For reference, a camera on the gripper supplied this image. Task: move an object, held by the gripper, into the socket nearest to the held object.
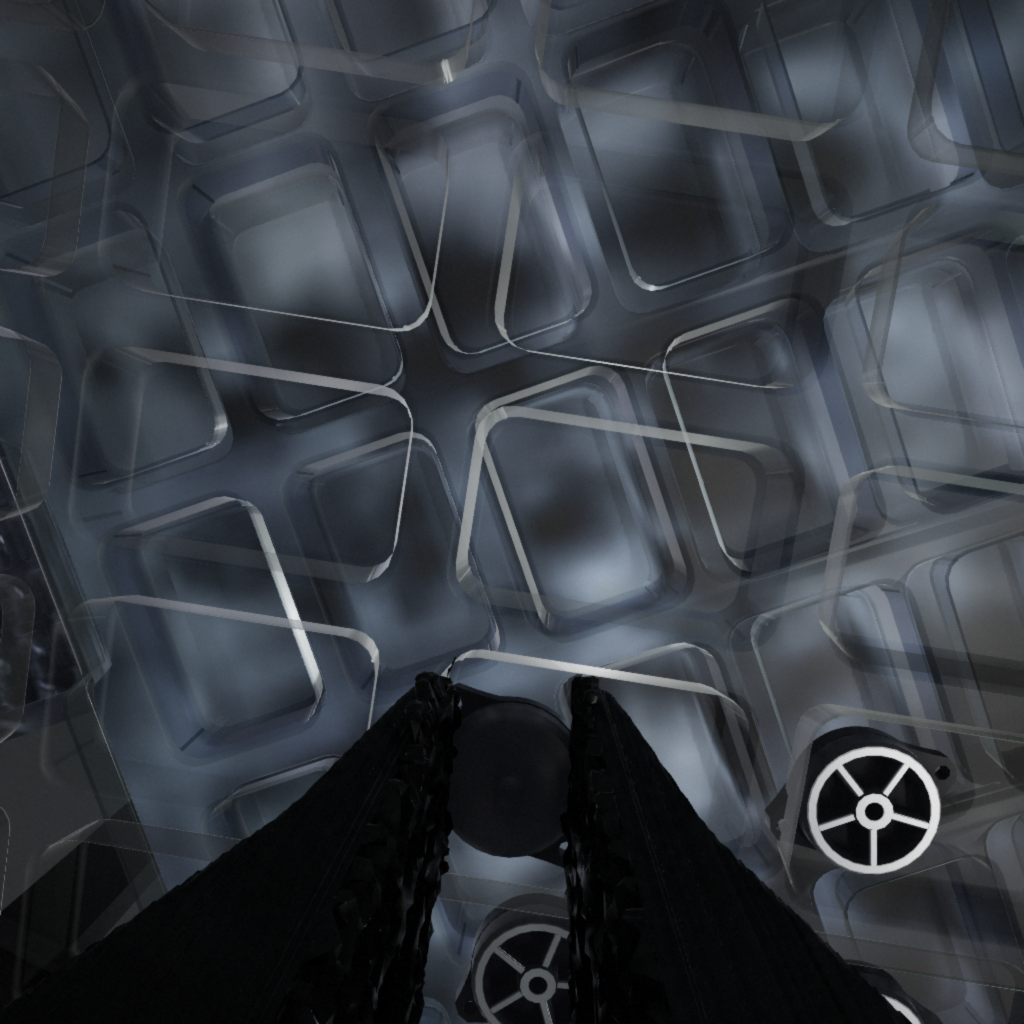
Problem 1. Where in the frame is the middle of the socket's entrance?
(583, 774)

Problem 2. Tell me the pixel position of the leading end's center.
(510, 770)

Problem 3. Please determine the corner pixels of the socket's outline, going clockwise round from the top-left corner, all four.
(439, 651), (759, 701), (724, 896), (410, 847)

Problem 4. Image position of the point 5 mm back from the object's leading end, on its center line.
(509, 782)

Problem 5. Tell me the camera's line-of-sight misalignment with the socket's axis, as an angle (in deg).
22°

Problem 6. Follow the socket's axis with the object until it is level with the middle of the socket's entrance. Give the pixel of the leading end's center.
(510, 766)

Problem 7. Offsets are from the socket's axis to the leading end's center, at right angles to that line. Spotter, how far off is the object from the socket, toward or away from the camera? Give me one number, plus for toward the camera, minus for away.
+1.8 mm

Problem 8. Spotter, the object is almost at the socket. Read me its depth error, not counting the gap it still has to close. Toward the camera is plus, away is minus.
+1.8 mm

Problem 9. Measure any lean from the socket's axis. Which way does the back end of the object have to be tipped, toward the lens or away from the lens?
Away from the lens
